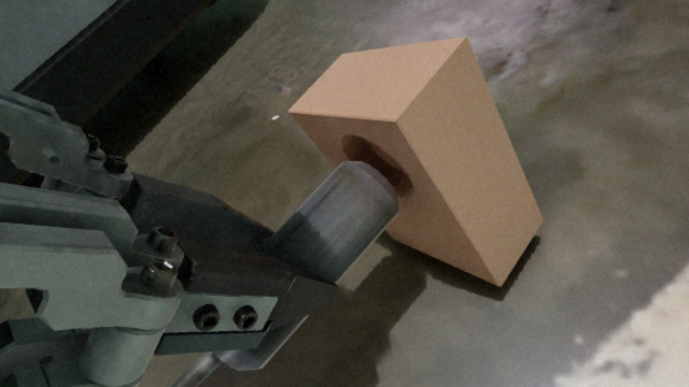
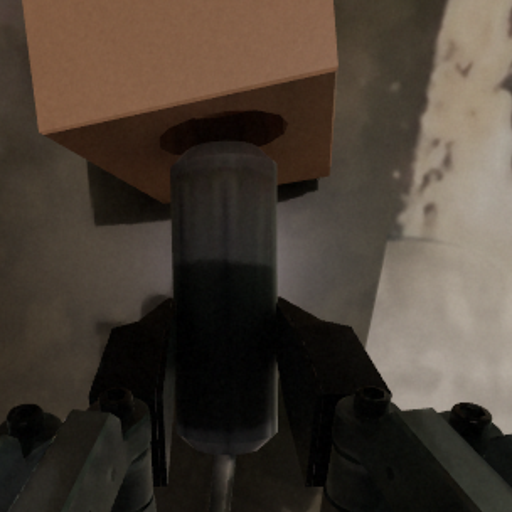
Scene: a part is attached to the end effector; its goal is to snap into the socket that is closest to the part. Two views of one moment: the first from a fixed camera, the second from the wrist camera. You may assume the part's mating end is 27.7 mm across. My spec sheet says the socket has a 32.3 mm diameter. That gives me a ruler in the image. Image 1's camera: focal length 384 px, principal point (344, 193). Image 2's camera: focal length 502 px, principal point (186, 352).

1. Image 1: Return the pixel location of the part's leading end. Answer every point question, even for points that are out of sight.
(377, 180)

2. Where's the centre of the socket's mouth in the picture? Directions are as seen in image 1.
(376, 167)

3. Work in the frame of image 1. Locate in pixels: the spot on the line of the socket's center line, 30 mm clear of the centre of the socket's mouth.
(322, 231)

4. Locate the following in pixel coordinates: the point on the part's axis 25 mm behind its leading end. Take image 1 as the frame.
(330, 230)

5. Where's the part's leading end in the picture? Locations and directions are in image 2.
(223, 151)

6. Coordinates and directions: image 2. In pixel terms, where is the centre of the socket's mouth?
(222, 136)

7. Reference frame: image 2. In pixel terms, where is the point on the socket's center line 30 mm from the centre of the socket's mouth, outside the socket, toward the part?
(234, 258)

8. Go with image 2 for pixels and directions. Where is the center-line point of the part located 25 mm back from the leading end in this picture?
(222, 250)

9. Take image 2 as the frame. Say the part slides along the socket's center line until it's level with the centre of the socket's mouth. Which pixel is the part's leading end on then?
(222, 142)

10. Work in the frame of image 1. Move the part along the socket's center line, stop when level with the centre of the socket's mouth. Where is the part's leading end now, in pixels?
(381, 175)

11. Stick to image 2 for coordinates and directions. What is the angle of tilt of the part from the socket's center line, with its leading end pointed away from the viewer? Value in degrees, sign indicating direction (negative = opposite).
-1

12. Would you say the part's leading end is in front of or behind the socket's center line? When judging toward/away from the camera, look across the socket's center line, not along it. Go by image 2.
Behind

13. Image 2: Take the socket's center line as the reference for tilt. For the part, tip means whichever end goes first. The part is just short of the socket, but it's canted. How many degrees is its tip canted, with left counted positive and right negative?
-6°

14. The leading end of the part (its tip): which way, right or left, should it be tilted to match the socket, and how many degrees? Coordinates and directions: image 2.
Left, 6°

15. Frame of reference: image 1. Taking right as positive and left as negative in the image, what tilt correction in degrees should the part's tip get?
-4°

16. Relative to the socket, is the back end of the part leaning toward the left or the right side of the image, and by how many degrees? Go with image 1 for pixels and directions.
Toward the left side, 4 degrees
